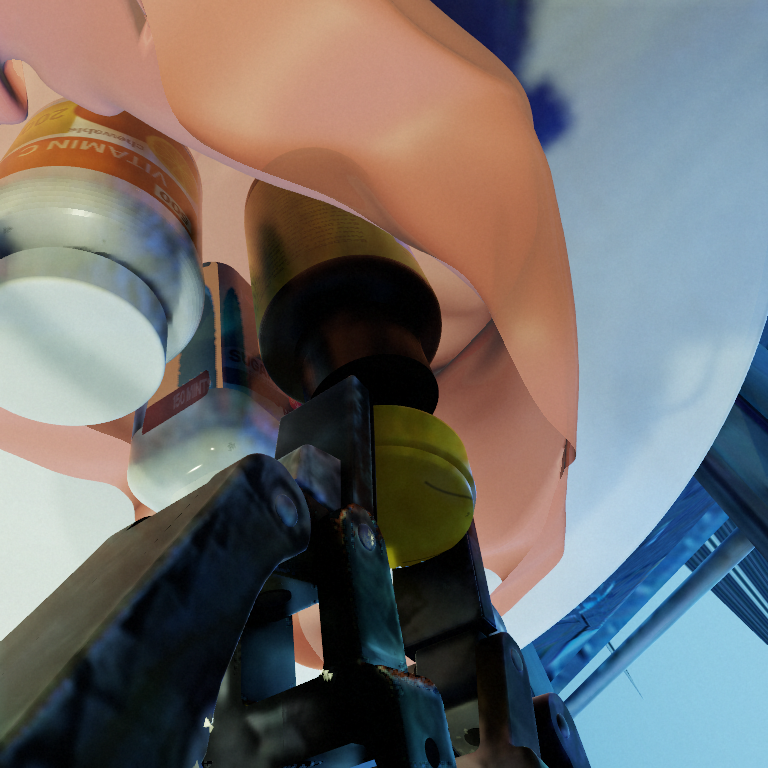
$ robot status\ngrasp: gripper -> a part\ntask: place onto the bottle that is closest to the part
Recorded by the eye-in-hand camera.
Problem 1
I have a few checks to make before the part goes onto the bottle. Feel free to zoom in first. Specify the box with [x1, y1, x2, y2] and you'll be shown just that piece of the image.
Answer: [250, 270, 500, 520]
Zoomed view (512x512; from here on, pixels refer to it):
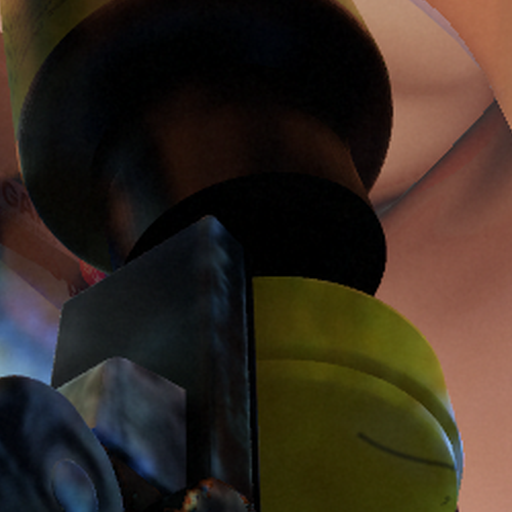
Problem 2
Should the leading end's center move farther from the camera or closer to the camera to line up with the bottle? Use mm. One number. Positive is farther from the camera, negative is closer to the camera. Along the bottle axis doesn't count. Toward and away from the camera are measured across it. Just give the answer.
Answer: -11.8
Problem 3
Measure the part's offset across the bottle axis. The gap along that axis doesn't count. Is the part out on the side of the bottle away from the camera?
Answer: Yes
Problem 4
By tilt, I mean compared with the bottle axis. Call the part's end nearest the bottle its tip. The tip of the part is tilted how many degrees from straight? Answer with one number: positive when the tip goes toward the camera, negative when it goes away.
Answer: -6°
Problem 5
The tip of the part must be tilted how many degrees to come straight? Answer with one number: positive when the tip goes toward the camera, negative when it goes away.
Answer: +6°
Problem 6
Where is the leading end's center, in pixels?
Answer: [274, 407]
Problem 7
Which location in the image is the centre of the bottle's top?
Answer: [255, 280]
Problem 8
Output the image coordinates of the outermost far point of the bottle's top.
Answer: [281, 366]
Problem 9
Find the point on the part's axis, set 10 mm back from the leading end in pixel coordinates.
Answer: [276, 474]
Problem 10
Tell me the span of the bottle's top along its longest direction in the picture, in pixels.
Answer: 275
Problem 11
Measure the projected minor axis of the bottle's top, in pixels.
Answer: 193
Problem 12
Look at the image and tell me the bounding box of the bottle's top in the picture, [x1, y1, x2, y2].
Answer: [118, 171, 386, 375]
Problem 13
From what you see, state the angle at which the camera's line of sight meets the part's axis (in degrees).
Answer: 47
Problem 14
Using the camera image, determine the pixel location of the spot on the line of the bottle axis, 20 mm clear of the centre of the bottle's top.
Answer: [297, 412]
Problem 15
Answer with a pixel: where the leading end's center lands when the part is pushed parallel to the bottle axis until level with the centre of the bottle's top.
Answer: [257, 351]
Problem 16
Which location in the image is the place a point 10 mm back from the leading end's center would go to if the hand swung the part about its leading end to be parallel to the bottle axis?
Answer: [295, 476]
